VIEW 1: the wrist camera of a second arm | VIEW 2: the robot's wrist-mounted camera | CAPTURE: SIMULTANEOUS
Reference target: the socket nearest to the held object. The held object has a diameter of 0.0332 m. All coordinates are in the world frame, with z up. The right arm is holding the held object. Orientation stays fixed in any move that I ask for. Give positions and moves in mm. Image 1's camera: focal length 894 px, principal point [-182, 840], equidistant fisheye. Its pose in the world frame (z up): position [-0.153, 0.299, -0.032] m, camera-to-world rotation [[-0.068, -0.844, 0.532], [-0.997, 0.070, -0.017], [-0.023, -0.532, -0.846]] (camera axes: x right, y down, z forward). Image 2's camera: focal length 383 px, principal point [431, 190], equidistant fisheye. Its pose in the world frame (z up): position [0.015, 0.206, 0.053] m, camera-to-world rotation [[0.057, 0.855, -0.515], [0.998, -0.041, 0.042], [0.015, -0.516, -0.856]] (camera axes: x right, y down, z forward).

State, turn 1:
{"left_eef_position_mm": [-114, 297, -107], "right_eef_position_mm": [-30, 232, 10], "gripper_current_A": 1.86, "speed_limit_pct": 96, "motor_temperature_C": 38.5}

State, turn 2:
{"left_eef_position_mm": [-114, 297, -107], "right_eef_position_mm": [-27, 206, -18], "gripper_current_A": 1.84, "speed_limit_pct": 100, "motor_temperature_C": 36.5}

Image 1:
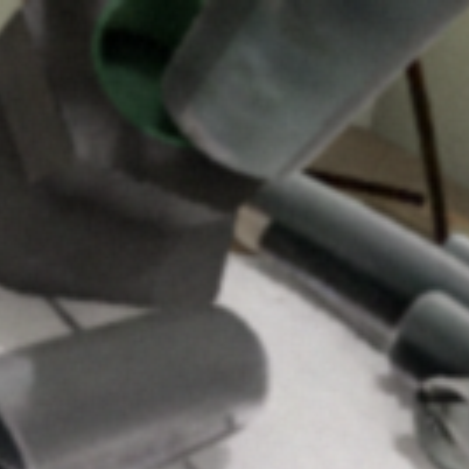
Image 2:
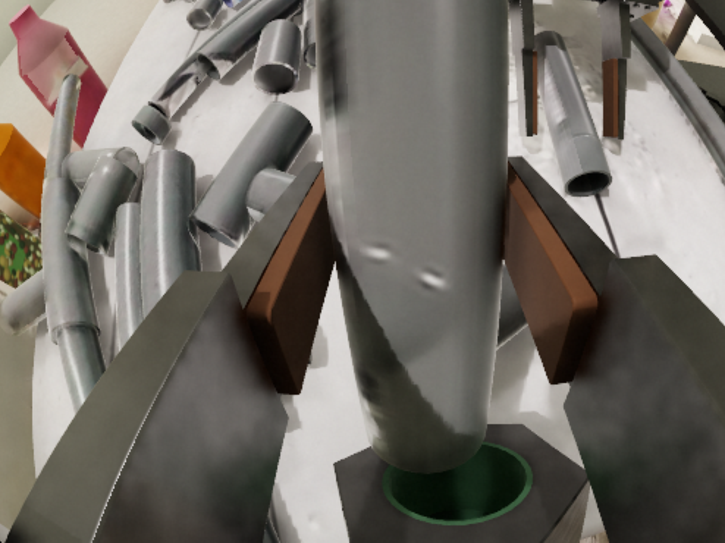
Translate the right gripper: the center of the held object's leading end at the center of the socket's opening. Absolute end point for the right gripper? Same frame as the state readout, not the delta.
[-12, 213, -12]

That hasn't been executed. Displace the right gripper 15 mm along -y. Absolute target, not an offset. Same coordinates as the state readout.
[-27, 191, -18]
